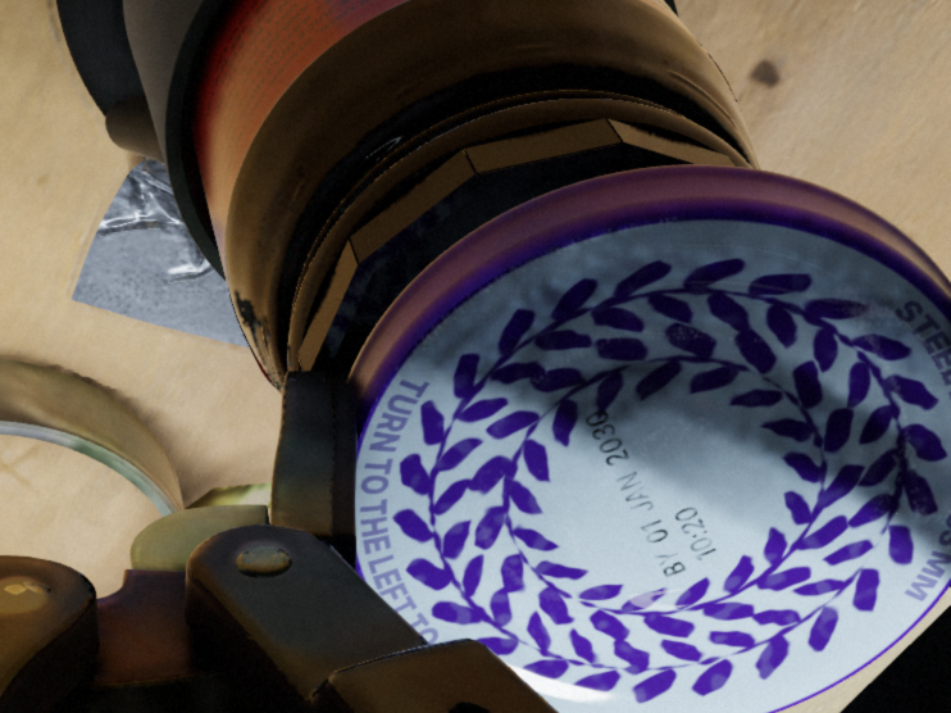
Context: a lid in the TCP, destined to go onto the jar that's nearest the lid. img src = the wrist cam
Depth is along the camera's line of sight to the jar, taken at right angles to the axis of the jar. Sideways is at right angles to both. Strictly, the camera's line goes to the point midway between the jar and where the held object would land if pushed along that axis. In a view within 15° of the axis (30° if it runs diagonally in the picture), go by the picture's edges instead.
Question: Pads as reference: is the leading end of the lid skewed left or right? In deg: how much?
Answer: 1 degree left
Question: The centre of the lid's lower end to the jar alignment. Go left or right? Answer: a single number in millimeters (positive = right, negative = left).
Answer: -4.6
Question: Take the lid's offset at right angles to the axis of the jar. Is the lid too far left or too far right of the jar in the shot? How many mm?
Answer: Right, 4.6 mm
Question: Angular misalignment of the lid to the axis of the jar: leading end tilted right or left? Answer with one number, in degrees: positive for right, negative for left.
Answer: 7
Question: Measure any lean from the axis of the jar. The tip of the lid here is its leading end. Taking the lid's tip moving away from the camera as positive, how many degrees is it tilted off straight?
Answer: 7°
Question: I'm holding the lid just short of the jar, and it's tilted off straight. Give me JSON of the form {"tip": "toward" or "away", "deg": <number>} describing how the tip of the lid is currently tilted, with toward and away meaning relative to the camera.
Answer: {"tip": "away", "deg": 7}
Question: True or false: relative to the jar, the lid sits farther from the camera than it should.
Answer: False
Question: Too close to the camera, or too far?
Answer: Too close.
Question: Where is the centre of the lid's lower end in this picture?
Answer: (653, 459)
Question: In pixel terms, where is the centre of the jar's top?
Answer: (564, 382)
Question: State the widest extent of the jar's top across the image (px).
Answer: 529
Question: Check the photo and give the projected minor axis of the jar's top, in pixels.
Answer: 403
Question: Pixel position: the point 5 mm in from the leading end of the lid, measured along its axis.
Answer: (662, 487)
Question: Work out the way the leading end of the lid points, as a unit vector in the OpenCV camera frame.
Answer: [0.01, -0.54, 0.84]
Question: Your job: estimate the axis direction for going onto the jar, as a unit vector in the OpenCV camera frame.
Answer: [-0.15, -0.58, 0.80]
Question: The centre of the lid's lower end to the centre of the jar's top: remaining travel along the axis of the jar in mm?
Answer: 20.3 mm
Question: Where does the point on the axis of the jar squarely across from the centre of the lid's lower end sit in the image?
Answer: (620, 492)
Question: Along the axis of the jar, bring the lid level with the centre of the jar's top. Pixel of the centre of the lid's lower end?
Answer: (594, 350)
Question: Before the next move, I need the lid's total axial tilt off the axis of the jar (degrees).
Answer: 10
